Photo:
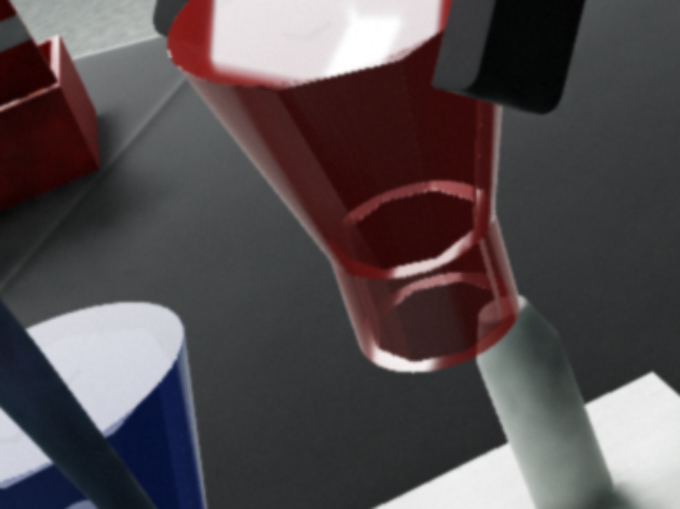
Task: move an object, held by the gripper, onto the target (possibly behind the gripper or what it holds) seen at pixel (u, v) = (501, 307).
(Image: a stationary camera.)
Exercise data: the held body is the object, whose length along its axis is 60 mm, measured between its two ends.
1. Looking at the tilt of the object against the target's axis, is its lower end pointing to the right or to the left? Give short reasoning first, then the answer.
Lower end at [438, 321]
50 mm back along its center line: [355, 51]
If it were straight, that would be at [326, 43]
The difference has a component of 24.4 px to the right
At about 6.77 px/mm, that's 24.4 / 6.77 = 3.6 mm
Its tail end leans asin(3.6 / 50) = 4° that way, so its lower end points to the left
=> Left

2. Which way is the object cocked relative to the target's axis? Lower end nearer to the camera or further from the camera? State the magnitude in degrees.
Further, 8°

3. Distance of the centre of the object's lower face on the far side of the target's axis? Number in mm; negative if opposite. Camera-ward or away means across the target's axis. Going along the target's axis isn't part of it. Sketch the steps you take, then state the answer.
Lower end at [438, 321], target at [501, 307]
Gap along the axis ≈ 2.5 mm
Pushed straight on, it lands at [444, 334]
Its miss has a component of 3.6 px nearer to the camera
Scale that way ≈ 2.76 px/mm
Offset = 3.6 / 2.76 = 1.3 mm
=> -1.3

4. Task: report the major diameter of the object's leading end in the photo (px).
167 px

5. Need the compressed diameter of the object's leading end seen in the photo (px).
93 px

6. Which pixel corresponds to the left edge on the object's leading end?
[359, 346]
